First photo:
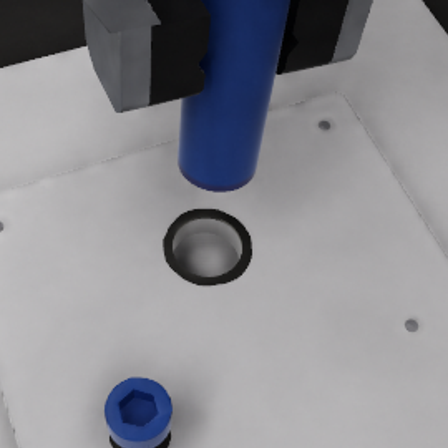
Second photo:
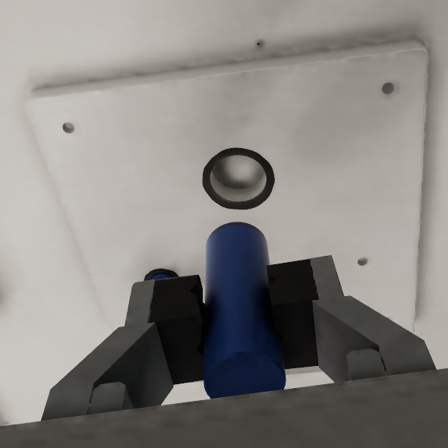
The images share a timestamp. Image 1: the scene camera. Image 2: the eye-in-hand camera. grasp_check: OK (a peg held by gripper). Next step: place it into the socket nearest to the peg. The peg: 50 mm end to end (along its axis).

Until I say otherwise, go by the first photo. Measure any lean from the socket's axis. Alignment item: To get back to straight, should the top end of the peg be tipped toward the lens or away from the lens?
The top end should be tipped 6° toward the lens.

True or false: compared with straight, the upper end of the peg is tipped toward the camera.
False

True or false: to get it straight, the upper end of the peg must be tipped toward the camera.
True
